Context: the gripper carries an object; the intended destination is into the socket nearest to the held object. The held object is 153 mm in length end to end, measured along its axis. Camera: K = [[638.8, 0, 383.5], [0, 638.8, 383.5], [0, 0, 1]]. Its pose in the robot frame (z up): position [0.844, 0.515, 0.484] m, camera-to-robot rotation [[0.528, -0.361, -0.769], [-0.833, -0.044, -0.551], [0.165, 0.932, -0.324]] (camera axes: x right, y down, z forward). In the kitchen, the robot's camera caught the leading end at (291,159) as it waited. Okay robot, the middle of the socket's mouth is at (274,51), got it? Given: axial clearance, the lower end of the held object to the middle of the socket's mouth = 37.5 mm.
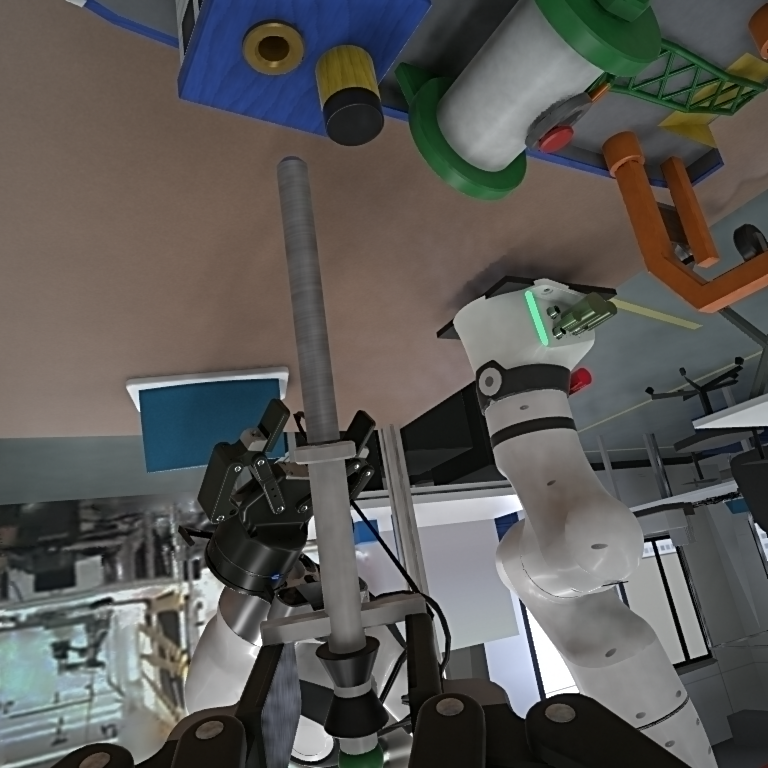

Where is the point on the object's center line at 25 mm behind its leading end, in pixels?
(302,256)

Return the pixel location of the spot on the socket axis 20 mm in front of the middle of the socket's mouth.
(282,109)

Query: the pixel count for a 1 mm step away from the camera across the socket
3.0

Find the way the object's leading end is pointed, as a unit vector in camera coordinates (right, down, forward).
[-0.12, -0.99, 0.06]

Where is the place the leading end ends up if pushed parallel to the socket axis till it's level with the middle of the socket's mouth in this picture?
(274,46)

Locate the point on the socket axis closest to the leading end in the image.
(290,163)

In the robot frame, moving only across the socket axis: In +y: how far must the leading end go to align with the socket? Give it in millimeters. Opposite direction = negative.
0

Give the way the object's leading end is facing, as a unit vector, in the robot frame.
[0.25, 0.11, -0.96]

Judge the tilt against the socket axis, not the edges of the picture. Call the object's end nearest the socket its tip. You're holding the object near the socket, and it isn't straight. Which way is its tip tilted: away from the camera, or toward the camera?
toward

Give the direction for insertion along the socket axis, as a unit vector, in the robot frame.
[0.00, 0.00, -1.00]

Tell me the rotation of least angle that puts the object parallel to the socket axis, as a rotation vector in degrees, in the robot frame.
[-7, 14, 0]

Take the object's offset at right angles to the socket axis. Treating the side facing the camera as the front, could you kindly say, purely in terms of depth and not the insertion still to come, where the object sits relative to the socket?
In front of it
